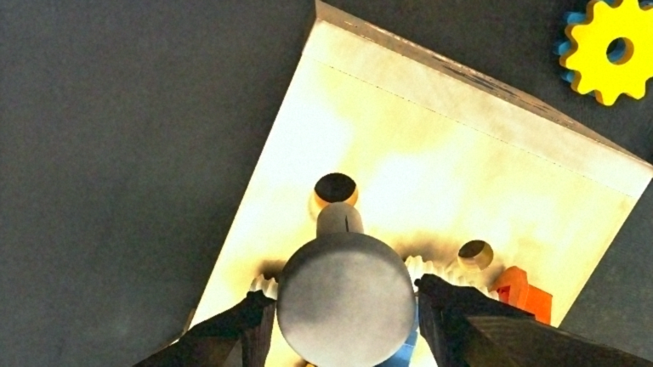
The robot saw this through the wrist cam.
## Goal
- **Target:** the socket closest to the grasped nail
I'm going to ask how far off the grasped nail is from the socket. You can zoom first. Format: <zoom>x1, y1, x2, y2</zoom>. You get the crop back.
<zoom>270, 150, 440, 320</zoom>
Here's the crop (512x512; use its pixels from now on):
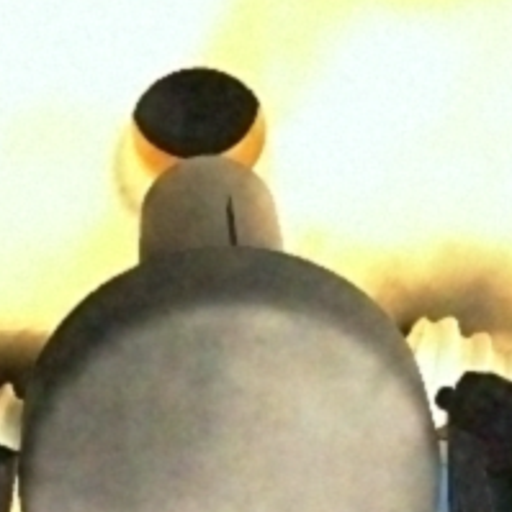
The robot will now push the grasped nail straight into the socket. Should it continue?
No. Move the grasped nail 2.3 mm toward the viewer. Then guide it straight in.
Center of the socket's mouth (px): (197, 132)
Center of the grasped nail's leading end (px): (208, 217)
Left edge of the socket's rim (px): (129, 138)
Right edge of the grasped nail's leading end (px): (276, 211)
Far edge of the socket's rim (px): (203, 195)
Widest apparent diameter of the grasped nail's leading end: 137 px
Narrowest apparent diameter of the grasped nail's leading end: 125 px
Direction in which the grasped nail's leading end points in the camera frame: [-0.01, -0.32, 0.95]
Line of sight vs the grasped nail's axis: 22°
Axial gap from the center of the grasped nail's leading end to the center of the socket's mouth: 19.4 mm
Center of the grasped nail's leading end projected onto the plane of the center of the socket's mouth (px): (202, 151)
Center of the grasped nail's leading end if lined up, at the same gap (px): (203, 197)
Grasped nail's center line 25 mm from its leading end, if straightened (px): (218, 323)
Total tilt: 0°
